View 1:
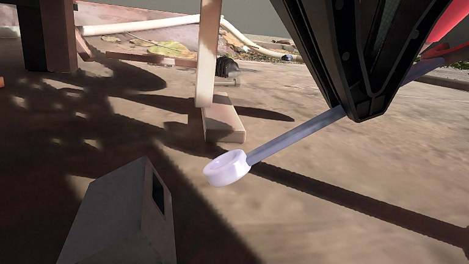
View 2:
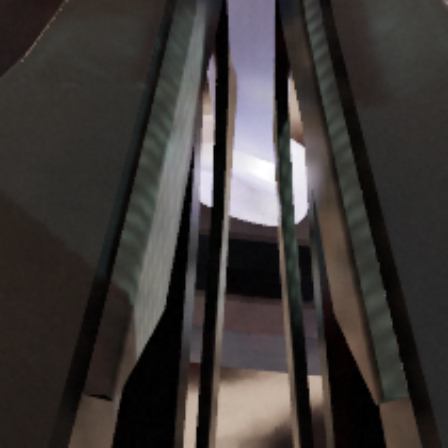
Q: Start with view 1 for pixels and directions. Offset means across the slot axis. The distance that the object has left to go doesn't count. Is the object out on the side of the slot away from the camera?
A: Yes
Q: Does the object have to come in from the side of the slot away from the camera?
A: Yes
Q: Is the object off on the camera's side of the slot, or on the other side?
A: the other side
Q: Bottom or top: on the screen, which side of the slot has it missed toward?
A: bottom
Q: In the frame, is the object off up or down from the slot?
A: down
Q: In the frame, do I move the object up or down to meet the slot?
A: up
